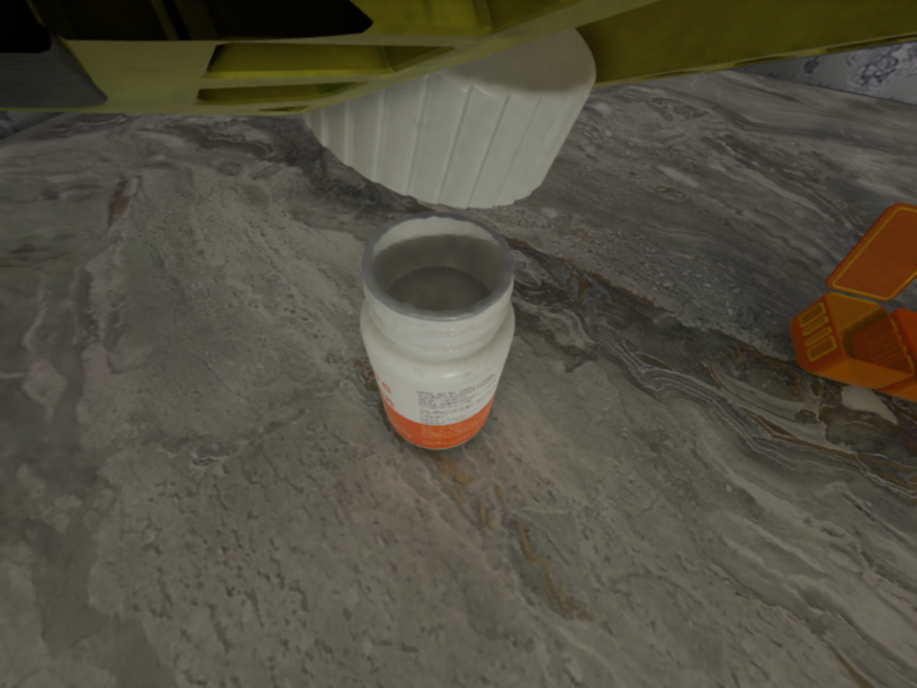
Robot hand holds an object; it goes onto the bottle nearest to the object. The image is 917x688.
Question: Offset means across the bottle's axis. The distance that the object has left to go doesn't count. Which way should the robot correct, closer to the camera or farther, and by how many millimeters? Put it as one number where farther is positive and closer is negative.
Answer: -1.7 mm

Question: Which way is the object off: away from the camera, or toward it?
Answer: away

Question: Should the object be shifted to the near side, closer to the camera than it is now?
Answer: Yes

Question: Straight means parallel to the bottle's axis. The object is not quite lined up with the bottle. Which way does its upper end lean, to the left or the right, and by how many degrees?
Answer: To the right, 13°

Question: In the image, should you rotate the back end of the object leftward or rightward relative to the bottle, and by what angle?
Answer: Leftward, 13°

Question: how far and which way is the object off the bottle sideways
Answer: 0.9 mm left

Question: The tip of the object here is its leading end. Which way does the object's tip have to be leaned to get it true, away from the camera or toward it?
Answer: Toward

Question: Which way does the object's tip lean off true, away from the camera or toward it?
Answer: Away
